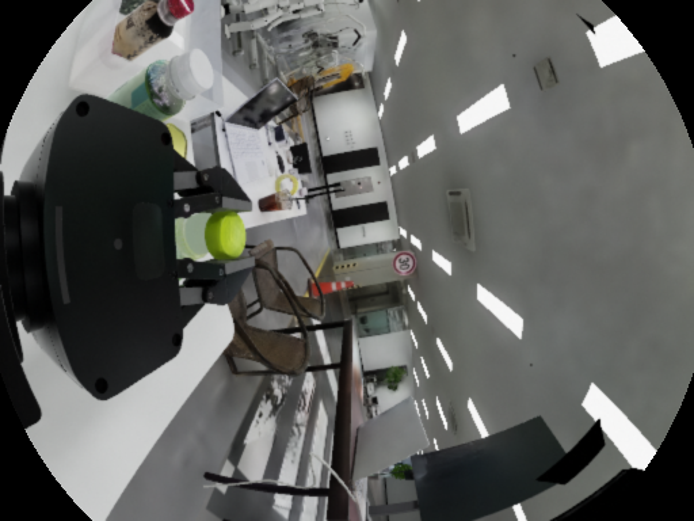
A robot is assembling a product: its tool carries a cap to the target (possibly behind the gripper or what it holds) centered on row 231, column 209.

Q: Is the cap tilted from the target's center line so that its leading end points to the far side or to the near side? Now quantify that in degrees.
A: 7° to the far side
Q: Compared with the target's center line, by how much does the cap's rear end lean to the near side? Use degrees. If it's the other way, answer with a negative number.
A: 7
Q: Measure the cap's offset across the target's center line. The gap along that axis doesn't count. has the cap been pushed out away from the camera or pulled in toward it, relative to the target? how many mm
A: pushed out away from the camera, 4.6 mm
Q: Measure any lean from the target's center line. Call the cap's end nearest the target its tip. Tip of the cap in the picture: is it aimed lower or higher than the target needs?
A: higher
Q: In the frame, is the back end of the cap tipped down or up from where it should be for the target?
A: down
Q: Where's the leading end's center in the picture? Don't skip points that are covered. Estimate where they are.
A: [220, 236]
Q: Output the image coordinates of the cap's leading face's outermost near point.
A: [204, 239]
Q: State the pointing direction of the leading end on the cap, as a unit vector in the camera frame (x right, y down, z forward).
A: [-0.99, 0.02, 0.16]
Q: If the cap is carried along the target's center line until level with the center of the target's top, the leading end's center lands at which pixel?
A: [214, 237]
